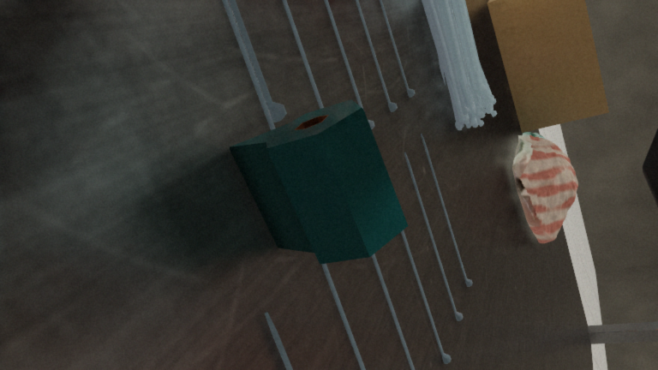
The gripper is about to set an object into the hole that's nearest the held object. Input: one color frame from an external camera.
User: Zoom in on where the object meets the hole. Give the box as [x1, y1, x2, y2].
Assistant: [210, 0, 370, 160]
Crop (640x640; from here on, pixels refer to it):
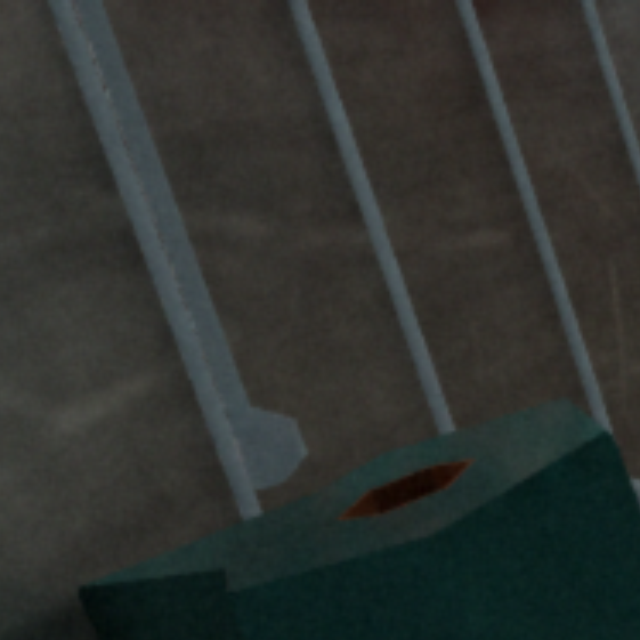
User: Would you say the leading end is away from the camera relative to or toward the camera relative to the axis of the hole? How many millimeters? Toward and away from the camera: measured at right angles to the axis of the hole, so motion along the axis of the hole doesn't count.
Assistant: 2.5 mm away
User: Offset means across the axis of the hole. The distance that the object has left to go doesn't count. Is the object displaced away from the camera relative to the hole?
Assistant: Yes
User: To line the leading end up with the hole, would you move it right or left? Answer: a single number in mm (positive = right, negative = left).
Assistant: 7.8
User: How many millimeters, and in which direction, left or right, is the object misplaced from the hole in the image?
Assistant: 7.8 mm, left
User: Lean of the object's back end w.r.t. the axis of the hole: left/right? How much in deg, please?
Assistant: 4° right
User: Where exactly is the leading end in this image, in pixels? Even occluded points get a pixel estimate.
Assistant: (282, 480)
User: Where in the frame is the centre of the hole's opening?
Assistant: (405, 489)
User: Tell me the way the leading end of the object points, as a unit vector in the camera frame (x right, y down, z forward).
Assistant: [0.31, 0.88, 0.36]
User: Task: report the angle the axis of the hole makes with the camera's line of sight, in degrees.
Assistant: 78
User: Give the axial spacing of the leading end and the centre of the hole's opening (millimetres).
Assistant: 3.6
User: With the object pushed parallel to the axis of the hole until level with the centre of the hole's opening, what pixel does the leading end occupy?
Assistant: (302, 526)
